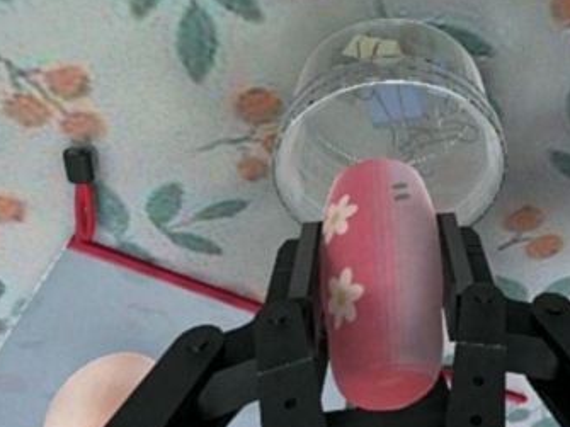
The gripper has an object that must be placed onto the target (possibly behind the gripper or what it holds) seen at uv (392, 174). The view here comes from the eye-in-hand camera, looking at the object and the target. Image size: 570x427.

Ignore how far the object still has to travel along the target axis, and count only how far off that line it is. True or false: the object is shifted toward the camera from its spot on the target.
True

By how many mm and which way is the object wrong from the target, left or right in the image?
5.8 mm left

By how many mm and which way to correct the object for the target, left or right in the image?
5.8 mm right

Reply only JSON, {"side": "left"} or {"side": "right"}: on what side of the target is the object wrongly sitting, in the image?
{"side": "left"}

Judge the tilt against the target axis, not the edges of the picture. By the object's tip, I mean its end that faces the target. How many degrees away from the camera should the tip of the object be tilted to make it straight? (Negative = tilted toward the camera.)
11°

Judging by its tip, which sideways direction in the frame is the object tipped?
Left

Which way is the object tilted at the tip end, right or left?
Left

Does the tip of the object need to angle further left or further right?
Further right
